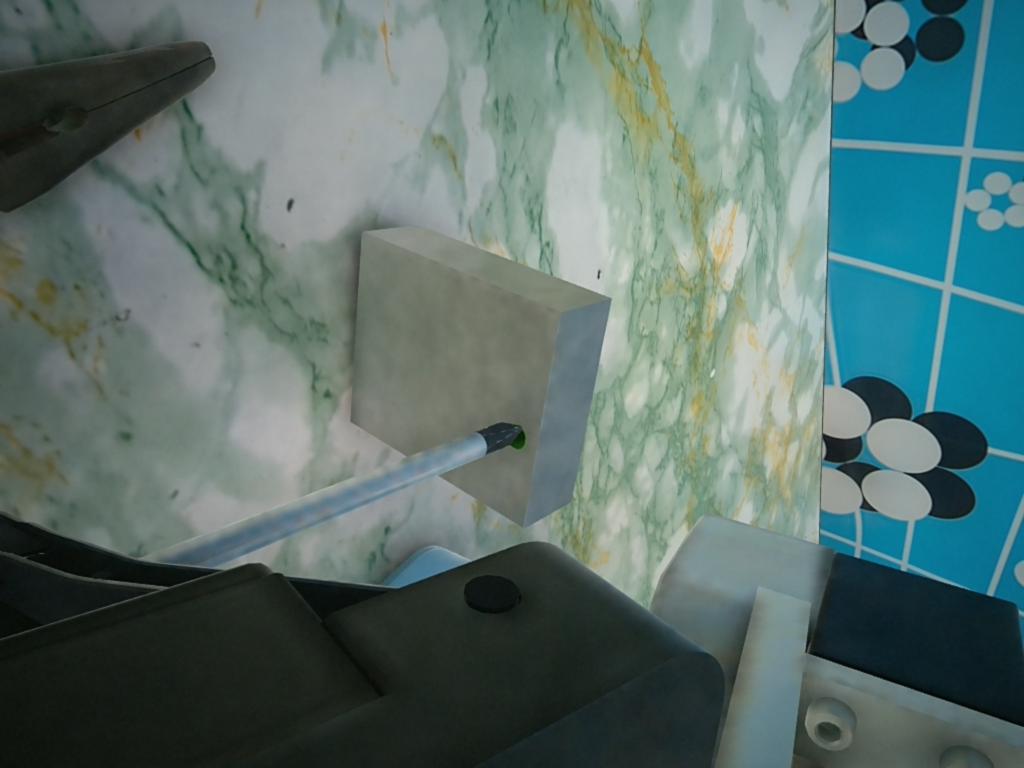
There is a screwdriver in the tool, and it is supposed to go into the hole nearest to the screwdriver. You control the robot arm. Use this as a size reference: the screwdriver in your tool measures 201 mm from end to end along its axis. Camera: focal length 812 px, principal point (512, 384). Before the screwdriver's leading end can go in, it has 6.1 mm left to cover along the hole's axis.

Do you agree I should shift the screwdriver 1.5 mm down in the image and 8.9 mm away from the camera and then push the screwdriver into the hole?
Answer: Yes. It's already straight, so go ahead.
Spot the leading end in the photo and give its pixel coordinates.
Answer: (520, 427)
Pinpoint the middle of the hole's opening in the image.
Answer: (515, 436)
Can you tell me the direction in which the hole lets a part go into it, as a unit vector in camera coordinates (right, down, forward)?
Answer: [0.65, -0.23, 0.73]
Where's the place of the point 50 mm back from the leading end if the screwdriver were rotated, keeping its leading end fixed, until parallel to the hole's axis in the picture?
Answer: (357, 497)
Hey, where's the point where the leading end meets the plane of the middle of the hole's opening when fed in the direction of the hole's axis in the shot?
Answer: (536, 420)
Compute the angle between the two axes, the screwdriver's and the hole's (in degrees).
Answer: 1.3°
